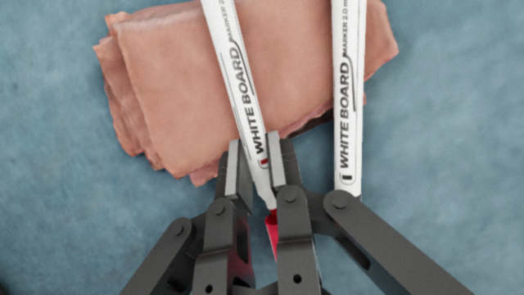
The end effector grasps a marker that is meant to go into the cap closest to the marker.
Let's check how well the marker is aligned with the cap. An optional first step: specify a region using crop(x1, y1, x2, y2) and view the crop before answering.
crop(230, 150, 330, 250)
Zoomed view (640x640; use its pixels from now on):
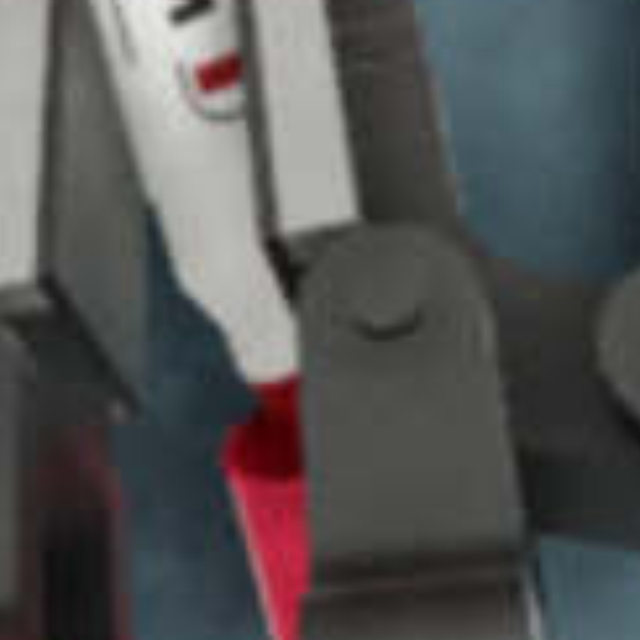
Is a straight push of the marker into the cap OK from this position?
Yes. It's lined up and straight, so slide it straight in.
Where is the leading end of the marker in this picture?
(286, 415)
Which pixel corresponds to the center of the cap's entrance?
(296, 437)
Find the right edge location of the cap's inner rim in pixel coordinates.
(361, 417)
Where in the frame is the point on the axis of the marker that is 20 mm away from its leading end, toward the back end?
(237, 233)
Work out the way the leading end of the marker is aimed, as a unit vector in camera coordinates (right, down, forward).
[0.24, 0.93, 0.28]
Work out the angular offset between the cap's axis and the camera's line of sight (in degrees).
56.9
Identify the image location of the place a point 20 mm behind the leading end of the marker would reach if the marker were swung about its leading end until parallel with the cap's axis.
(233, 232)
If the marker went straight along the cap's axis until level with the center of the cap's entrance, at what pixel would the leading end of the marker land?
(289, 427)
